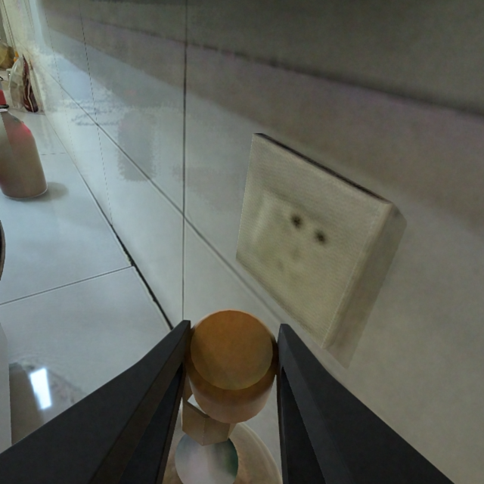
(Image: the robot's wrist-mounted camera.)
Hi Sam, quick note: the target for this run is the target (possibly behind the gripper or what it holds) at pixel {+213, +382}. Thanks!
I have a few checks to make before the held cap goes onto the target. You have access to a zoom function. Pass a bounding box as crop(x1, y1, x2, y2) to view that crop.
crop(150, 300, 330, 480)
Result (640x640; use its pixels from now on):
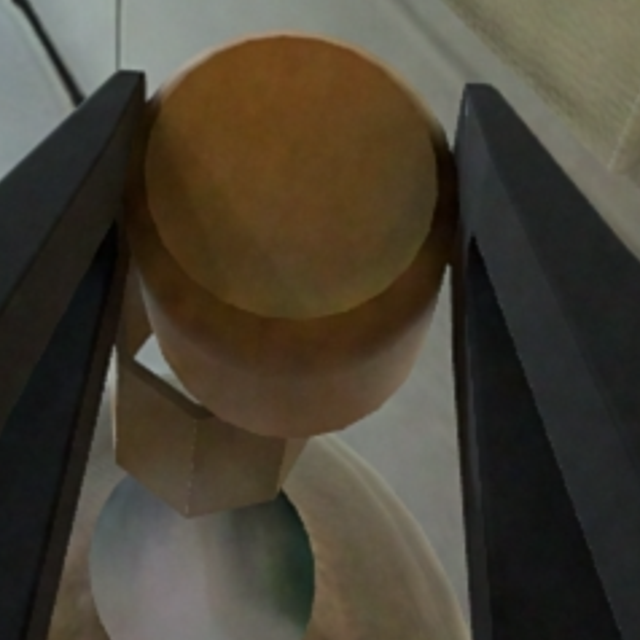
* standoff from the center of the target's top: 4.7 mm
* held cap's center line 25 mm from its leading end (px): (305, 181)
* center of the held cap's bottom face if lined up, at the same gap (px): (227, 271)
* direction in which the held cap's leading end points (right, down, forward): [-0.09, 0.70, 0.71]
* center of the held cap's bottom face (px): (290, 274)
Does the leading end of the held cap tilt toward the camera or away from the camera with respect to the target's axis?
away
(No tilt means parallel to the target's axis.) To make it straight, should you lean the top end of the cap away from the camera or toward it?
away
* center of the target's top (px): (224, 293)
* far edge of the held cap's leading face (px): (307, 138)
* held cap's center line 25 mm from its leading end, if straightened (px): (314, 141)
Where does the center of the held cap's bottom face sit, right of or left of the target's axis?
right
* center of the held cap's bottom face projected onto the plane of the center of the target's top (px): (286, 296)
